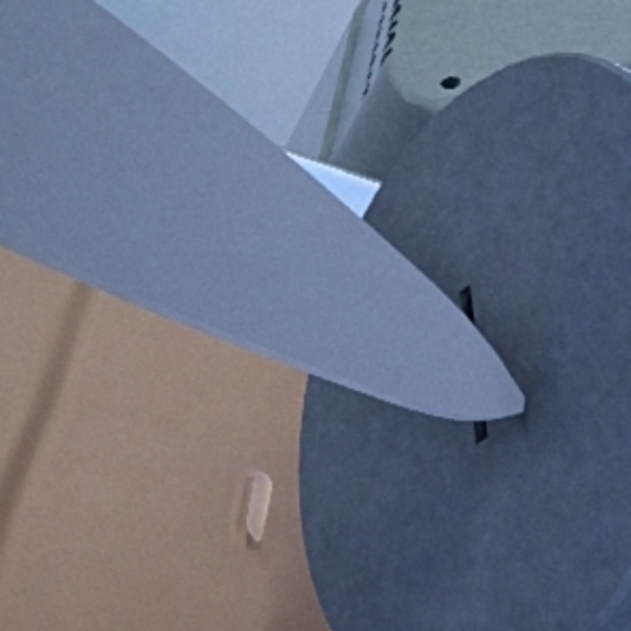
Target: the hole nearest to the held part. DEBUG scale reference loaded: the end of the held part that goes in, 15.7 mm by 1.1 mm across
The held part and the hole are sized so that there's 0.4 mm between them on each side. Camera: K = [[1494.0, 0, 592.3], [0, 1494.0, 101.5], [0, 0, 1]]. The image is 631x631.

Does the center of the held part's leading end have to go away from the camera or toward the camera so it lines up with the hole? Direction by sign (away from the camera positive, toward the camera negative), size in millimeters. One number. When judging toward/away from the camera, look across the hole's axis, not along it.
10
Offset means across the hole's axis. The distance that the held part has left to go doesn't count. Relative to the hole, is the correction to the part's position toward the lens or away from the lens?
Away from the lens
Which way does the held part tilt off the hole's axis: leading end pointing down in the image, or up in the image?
Down
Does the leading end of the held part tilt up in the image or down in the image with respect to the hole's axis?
Down
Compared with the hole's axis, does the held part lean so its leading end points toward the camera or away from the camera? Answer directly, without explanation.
Away
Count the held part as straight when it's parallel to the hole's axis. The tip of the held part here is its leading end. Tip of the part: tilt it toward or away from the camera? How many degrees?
Toward, 18°
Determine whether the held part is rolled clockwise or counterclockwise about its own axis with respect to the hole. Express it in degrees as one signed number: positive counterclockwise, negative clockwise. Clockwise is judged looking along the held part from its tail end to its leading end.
-1
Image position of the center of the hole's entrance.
(473, 361)
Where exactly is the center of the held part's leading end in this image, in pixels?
(520, 404)
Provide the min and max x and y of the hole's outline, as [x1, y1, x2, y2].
[458, 283, 488, 445]
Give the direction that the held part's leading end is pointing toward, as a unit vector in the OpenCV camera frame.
[0.47, 0.47, 0.75]
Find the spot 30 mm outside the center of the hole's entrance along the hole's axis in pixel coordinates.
(191, 289)
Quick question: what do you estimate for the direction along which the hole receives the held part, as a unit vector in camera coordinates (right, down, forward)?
[0.75, 0.31, 0.59]
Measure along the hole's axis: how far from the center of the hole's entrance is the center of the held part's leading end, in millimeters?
0 mm
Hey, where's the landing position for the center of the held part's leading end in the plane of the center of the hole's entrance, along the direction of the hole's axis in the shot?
(524, 405)
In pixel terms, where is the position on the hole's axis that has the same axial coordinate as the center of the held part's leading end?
(469, 360)
